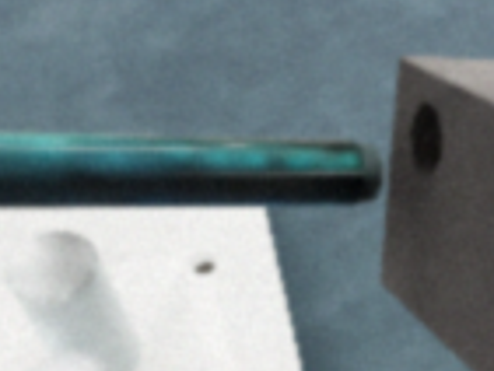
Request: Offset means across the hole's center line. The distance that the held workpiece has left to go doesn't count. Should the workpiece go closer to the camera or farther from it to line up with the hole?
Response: Closer
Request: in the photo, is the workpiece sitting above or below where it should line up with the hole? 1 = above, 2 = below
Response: 2
